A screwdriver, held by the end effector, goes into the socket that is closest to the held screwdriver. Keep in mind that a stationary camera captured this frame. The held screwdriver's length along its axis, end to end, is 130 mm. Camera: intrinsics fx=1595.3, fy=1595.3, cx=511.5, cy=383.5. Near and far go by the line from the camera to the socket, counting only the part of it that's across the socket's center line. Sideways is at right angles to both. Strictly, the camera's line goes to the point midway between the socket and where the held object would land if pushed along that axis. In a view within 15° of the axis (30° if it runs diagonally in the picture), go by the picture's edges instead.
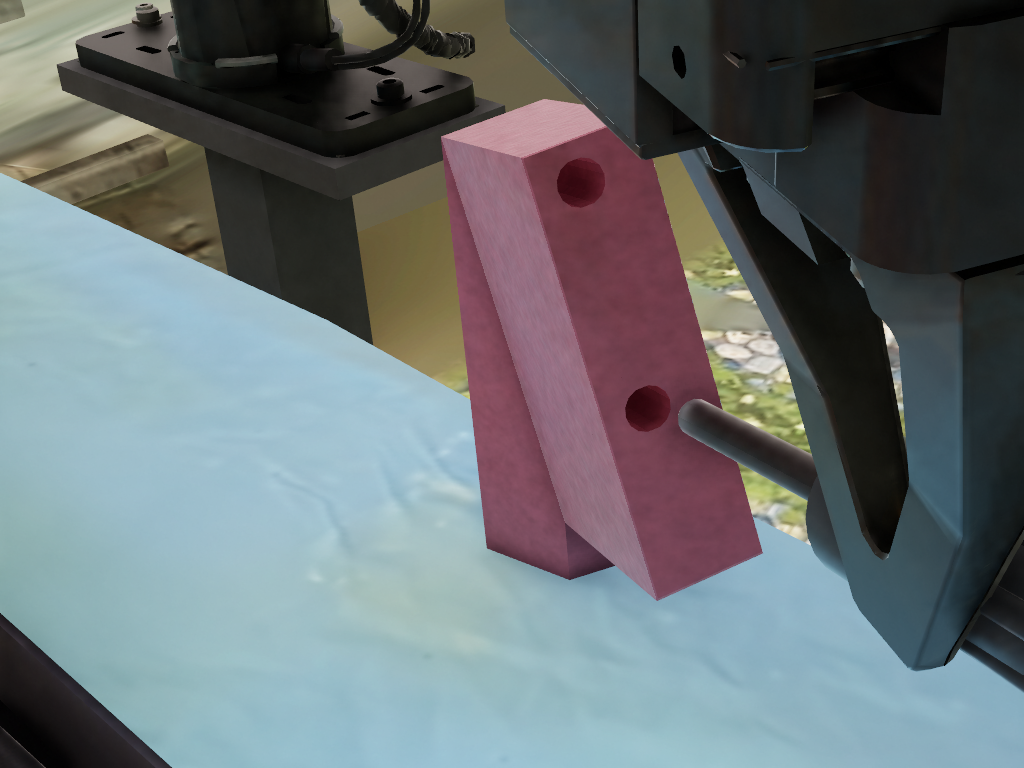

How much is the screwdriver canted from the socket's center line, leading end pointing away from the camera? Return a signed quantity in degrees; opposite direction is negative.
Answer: -1.1

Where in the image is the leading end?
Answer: (691, 415)

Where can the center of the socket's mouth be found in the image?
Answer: (648, 408)

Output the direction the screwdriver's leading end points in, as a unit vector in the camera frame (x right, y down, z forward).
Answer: [-0.33, -0.22, 0.92]

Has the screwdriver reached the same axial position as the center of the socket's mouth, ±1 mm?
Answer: No

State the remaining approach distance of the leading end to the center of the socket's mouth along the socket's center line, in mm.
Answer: 17 mm

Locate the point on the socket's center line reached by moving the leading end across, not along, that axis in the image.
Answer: (687, 431)

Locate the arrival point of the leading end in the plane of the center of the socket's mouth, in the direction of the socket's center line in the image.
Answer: (651, 392)
